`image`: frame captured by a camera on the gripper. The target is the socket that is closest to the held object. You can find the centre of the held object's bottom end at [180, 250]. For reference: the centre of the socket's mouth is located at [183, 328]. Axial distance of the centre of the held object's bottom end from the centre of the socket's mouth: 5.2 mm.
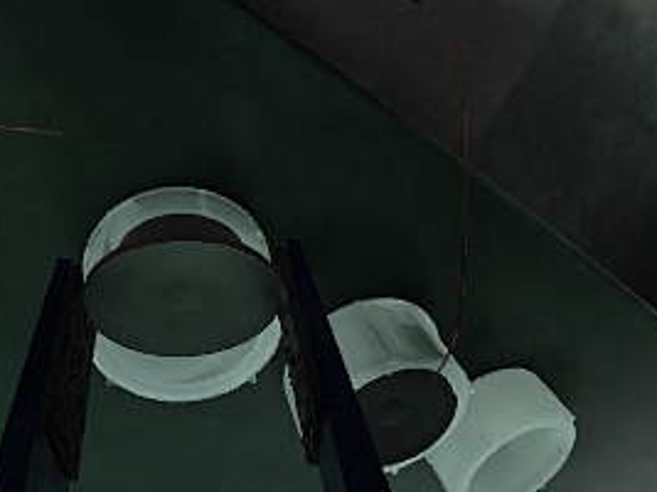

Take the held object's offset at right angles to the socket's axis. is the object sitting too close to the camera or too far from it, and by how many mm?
too close to the camera, 30.3 mm
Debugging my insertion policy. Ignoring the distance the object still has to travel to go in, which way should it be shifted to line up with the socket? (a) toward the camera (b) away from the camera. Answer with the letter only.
b
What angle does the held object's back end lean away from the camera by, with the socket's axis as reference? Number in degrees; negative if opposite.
21
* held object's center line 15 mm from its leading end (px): [182, 293]
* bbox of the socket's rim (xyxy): [101, 259, 263, 389]
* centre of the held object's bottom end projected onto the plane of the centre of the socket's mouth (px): [179, 242]
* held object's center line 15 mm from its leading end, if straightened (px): [183, 277]
